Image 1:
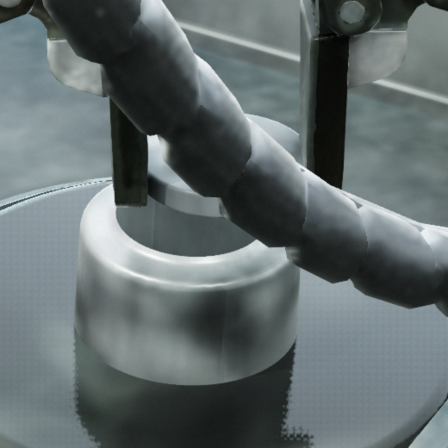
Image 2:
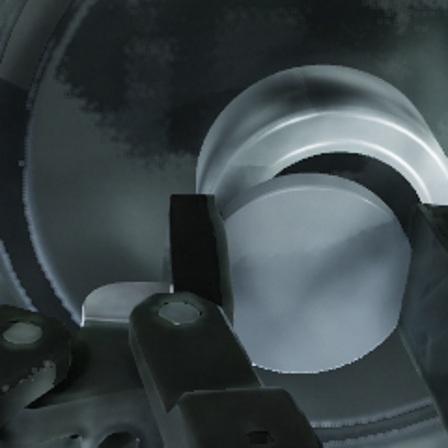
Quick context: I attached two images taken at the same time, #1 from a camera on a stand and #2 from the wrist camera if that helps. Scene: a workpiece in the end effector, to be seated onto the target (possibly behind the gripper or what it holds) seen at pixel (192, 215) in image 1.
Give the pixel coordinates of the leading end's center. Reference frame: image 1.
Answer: (223, 176)

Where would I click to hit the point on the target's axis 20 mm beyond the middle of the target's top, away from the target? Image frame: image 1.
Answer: (196, 129)

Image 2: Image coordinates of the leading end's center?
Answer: (300, 267)

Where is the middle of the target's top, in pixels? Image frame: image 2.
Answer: (333, 237)

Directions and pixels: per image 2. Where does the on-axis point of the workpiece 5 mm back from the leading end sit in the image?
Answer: (305, 282)

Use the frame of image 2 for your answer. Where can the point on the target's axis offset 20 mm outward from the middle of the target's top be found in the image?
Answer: (351, 292)

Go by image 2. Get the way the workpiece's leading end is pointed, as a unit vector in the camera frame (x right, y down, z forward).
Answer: [0.02, -0.42, 0.91]

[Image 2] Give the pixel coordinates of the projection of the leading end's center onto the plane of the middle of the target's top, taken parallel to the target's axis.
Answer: (295, 246)

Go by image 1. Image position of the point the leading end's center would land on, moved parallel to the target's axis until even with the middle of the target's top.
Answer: (221, 209)

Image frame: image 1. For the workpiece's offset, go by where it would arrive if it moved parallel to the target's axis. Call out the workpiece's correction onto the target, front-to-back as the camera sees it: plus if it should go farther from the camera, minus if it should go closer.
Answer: -2.8 mm

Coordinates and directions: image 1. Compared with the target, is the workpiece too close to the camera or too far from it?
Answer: Too far

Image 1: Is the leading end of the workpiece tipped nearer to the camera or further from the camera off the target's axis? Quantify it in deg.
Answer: 2° nearer

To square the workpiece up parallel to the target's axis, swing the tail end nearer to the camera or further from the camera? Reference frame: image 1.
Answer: Nearer

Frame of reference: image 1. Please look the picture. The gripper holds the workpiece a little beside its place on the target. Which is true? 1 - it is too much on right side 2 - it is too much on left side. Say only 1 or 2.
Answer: 1

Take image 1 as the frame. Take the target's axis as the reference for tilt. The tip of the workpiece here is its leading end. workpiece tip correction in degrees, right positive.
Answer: -3

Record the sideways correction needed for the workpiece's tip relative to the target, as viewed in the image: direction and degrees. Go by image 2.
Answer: Right, 2°
